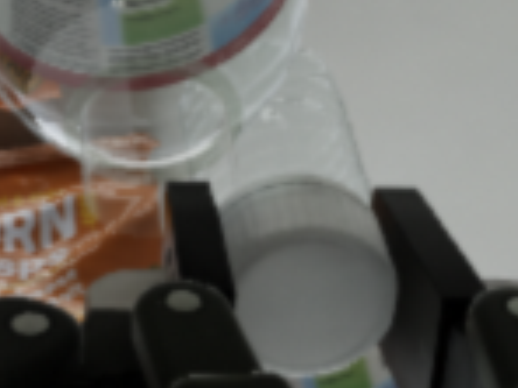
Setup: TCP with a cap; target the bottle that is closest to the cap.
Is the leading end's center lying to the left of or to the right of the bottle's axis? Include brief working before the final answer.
Leading end at (290, 250), bottle at (153, 127)
Gap along the axis ≈ 21.6 mm
Pushed straight on, it lands at (267, 150)
Its miss has a component of 107.3 px right
Scale that way ≈ 6.0 px/mm
Offset = 107.3 / 6.0 = 17.9 mm
Answer: right

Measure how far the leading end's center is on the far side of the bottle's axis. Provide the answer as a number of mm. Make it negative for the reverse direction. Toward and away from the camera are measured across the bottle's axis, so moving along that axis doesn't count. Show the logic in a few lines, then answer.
Leading end at (290, 250), bottle at (153, 127)
Gap along the axis ≈ 21.6 mm
Pushed straight on, it lands at (267, 150)
Its miss has a component of 42.7 px to the far side
Scale that way ≈ 3.99 px/mm
Offset = 42.7 / 3.99 = 10.7 mm
Answer: 10.7

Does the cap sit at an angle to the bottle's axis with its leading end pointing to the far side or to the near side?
far side
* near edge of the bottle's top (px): (138, 63)
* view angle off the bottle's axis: 47°
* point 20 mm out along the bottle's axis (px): (166, 222)
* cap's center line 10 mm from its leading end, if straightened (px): (302, 303)
